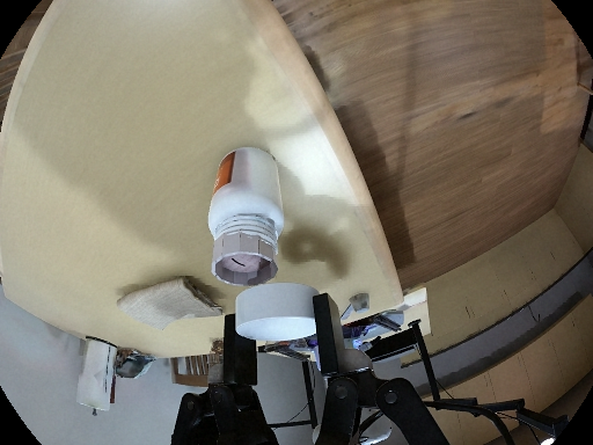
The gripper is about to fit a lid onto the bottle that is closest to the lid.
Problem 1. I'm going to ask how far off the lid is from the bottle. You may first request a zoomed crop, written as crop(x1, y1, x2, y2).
crop(180, 170, 370, 360)
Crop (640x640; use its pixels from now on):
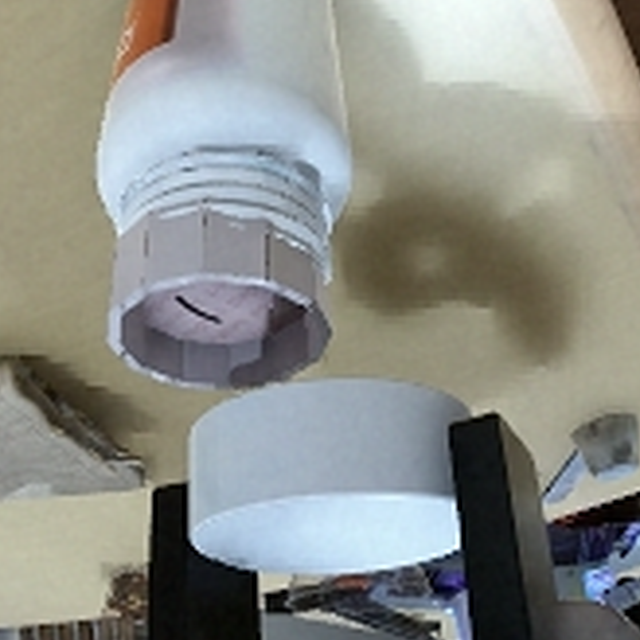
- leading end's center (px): (332,440)
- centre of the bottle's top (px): (218,340)
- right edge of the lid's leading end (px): (471,432)
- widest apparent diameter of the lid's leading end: 285 px
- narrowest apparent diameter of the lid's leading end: 110 px
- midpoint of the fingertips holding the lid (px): (337,465)
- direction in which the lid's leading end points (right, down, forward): [-0.10, -0.74, 0.66]
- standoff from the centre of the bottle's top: 19 mm
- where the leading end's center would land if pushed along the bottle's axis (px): (322,334)
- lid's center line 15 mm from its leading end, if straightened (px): (342,531)
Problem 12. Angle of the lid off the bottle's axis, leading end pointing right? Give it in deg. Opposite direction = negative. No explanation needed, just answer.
1
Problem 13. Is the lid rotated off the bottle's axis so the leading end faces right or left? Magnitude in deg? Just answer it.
right, 1°
